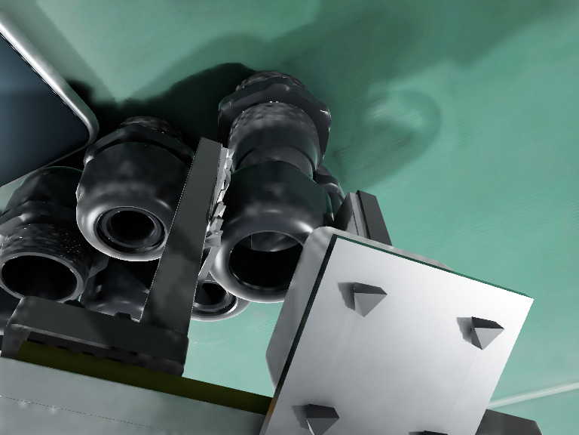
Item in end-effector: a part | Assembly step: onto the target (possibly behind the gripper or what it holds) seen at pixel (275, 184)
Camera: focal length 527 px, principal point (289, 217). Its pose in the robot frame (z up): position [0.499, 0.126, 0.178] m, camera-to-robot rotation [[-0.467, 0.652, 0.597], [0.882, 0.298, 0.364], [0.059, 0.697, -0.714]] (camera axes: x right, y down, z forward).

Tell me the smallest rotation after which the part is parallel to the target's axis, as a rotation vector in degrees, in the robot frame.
[-5, 7, 0]
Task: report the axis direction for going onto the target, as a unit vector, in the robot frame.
[0.00, 0.00, -1.00]
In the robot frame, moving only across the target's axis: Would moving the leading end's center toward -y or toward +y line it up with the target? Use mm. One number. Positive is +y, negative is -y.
-0.8
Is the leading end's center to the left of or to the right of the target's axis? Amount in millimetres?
Left, 2.9 mm
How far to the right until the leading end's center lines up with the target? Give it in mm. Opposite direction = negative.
2.9
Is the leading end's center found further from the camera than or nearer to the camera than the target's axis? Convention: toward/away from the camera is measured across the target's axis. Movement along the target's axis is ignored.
Further
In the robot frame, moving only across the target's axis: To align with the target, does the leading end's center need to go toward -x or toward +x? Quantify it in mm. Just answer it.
-x, 7.4 mm
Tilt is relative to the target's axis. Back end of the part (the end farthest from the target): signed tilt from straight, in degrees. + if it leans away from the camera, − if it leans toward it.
-8.6°
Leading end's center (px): (268, 211)
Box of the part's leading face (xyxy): [210, 161, 326, 256]
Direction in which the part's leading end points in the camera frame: [-0.03, -0.58, 0.81]
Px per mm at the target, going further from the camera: 2.3
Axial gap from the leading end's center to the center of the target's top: 5.2 mm
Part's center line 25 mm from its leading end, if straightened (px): (271, 269)
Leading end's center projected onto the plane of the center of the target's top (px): (268, 201)
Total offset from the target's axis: 7.5 mm
